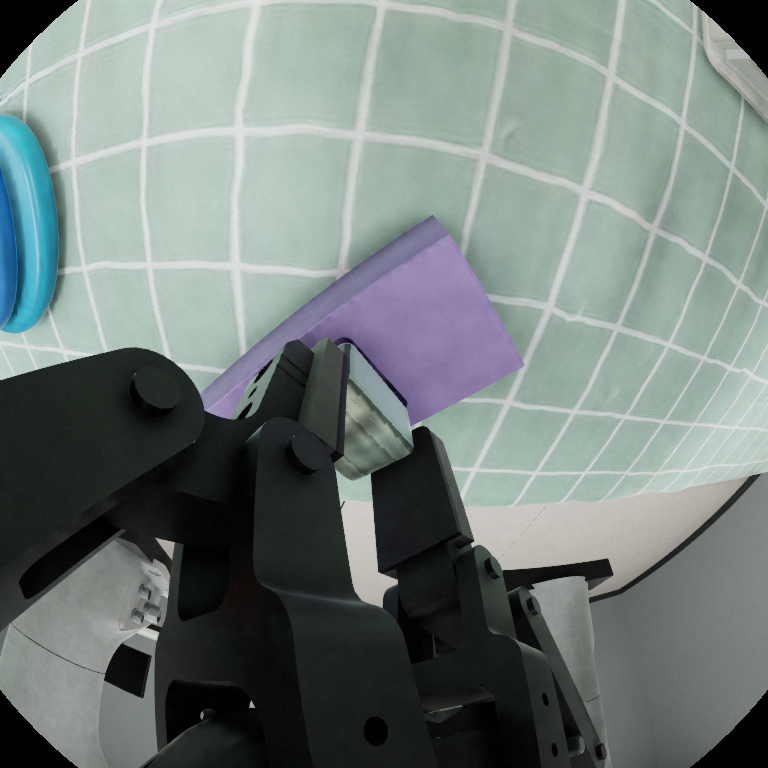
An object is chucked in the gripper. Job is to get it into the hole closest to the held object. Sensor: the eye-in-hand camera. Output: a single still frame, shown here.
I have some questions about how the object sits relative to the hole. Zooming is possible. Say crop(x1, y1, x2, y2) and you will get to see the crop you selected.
crop(220, 270, 420, 470)
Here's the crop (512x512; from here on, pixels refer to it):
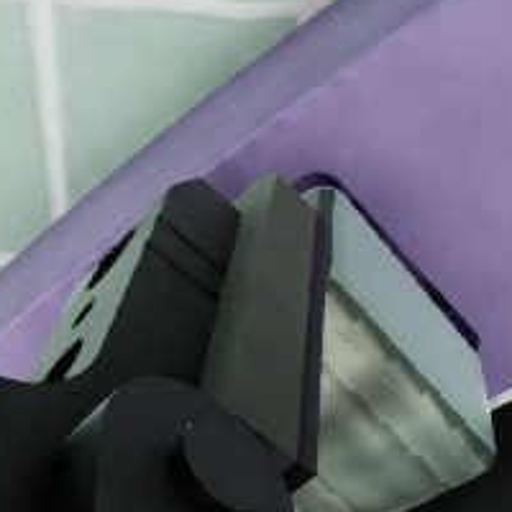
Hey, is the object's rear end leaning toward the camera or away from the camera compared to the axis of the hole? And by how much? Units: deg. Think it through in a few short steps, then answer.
If it were straight, the object would be seen about 40° from end-on
It's seen about 36° from end-on
Its rear end leans 40 - 36 = 4° toward the camera, so its leading end points away from the camera
Answer: toward, 4°
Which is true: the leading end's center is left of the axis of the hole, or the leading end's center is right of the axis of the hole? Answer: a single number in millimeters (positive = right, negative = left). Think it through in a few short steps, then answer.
Leading end at [332, 318], hole at [332, 309]
Gap along the axis ≈ 4.0 mm
Pushed straight in, it lands at [335, 296]
Its miss has a component of 1.6 px right
Scale that way ≈ 8.37 px/mm
Offset = 1.6 / 8.37 = 0.2 mm
Answer: 0.2
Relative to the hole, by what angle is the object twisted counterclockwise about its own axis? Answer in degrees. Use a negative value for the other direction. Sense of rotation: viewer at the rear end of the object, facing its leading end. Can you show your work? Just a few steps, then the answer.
Across its leading end, its midline runs from [259, 362] to [412, 270]
Matched to the hole, that would run from [262, 364] to [410, 268]
So it's rolled about 2° clockwise
Answer: -2
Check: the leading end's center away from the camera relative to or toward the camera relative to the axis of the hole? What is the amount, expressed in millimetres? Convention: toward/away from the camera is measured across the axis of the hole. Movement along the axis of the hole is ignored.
toward, 2.0 mm
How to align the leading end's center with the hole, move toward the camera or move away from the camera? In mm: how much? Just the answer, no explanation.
away, 2.0 mm
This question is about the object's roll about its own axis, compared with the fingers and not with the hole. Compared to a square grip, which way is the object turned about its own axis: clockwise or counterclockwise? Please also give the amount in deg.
clockwise, 8°
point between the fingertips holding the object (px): [360, 403]
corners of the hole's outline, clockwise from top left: [169, 269], [322, 162], [489, 347], [341, 425]
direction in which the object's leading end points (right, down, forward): [-0.06, -0.57, 0.82]
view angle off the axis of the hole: 39°
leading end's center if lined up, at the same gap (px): [329, 331]
